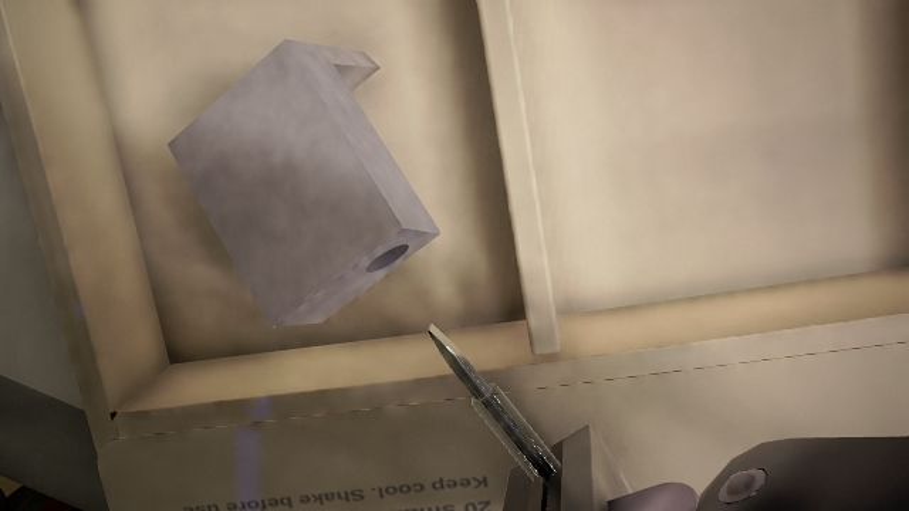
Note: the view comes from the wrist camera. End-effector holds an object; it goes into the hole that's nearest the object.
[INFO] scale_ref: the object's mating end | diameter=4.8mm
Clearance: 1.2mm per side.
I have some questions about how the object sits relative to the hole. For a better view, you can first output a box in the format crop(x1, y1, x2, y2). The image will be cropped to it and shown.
crop(240, 131, 620, 511)
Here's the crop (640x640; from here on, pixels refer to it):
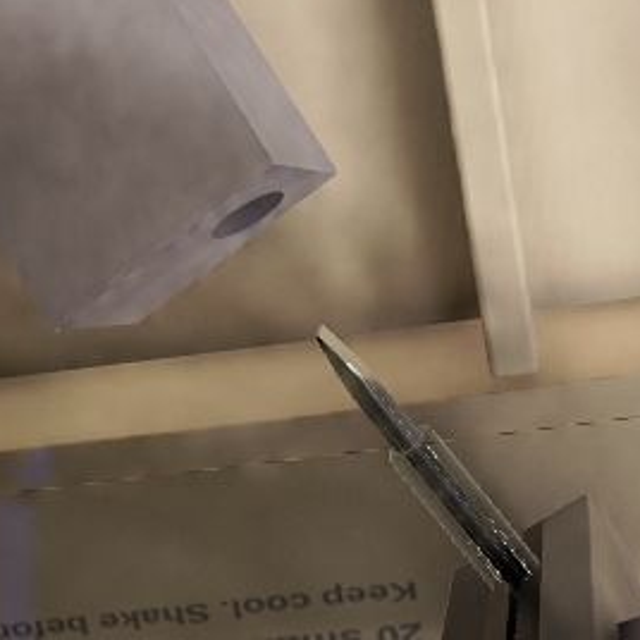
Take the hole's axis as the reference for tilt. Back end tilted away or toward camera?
away
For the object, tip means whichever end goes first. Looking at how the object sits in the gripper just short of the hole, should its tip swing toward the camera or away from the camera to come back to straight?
Its tip should swing 25° away from the camera.
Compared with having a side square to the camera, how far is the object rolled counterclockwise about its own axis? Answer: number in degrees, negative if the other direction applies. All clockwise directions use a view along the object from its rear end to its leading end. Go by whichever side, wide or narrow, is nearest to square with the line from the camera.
21
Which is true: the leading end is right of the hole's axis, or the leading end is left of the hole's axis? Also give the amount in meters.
0.000 m
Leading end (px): [319, 331]
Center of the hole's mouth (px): [248, 215]
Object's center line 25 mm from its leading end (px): [487, 540]
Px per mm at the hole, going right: 11.5
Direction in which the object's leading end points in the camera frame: [-0.60, -0.77, -0.22]
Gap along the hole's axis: 0.012 m
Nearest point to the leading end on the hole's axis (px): [319, 330]
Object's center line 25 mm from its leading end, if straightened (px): [478, 589]
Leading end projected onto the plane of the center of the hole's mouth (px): [247, 215]
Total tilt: 26°
